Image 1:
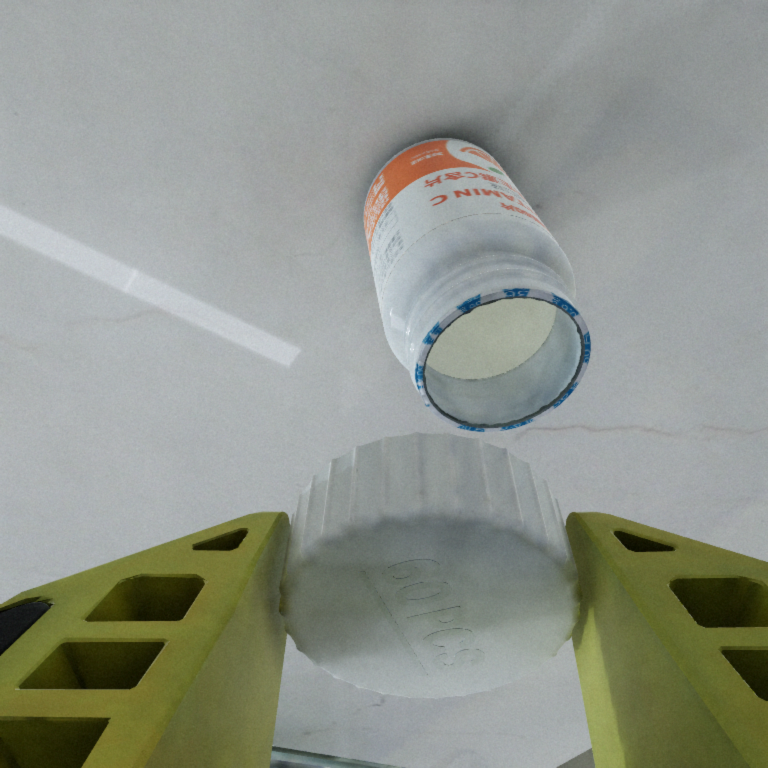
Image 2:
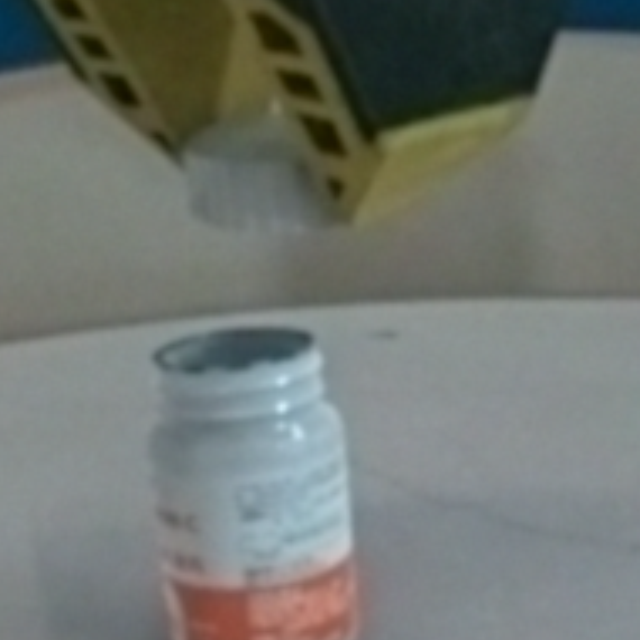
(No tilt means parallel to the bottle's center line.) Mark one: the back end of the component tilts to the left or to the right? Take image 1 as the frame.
left
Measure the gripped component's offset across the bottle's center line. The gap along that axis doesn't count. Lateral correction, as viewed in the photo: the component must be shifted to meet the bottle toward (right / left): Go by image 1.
Right
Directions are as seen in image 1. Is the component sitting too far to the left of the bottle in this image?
Yes
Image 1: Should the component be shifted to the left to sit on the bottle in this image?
No
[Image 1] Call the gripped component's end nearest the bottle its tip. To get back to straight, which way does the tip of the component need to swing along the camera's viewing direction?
Toward the camera
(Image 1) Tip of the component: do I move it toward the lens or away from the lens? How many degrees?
Toward the lens, 7°
